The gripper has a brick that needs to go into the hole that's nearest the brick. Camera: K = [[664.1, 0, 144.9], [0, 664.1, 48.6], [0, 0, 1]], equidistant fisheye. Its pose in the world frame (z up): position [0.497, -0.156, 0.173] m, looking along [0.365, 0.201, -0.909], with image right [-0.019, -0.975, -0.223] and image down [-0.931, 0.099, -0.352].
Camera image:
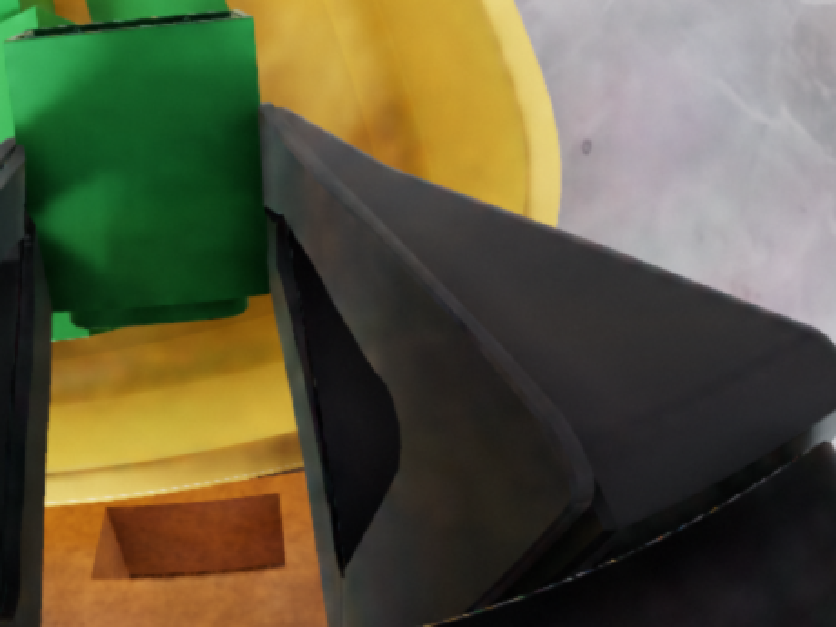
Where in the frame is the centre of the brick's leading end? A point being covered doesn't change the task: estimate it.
[158, 308]
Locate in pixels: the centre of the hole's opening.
[188, 537]
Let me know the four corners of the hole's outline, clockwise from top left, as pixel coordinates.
[105, 507], [279, 492], [285, 566], [90, 579]
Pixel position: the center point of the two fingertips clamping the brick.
[143, 163]
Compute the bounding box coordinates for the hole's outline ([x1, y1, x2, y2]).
[90, 492, 285, 579]
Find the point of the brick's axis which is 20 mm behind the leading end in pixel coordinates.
[145, 185]
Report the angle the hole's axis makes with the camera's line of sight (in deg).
41°
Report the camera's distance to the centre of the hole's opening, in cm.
14.2 cm
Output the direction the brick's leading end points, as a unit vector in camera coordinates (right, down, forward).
[0.10, 0.99, 0.12]
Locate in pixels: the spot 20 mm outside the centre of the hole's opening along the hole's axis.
[171, 471]
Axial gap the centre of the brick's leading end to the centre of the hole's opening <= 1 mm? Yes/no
No
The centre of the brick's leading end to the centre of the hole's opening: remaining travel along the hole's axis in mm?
57.2 mm
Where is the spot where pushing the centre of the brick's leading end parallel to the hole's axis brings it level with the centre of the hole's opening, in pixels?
[211, 544]
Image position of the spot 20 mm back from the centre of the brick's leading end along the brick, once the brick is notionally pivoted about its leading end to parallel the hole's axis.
[133, 187]
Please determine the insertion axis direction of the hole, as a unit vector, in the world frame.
[-0.87, -0.06, -0.50]
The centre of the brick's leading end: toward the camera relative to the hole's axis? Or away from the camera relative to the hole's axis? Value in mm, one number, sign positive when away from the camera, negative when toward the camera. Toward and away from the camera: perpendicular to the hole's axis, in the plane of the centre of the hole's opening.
-3.2
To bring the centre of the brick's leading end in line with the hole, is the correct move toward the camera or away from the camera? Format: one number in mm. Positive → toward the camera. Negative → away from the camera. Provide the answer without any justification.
-3.2
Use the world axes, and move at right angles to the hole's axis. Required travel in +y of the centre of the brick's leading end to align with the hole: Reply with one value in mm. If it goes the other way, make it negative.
4.7
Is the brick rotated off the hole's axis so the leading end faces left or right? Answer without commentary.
Left
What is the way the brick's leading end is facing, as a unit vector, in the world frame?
[-0.88, 0.03, -0.48]
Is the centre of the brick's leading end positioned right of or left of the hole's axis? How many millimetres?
Right, 4.0 mm
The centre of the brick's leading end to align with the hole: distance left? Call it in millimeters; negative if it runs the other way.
4.0
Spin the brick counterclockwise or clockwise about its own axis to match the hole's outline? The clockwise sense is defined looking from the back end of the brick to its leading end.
Clockwise
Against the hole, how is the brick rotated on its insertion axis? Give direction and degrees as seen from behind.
Anticlockwise 5°
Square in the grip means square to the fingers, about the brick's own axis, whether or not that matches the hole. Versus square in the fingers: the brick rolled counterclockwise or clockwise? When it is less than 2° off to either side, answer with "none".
none
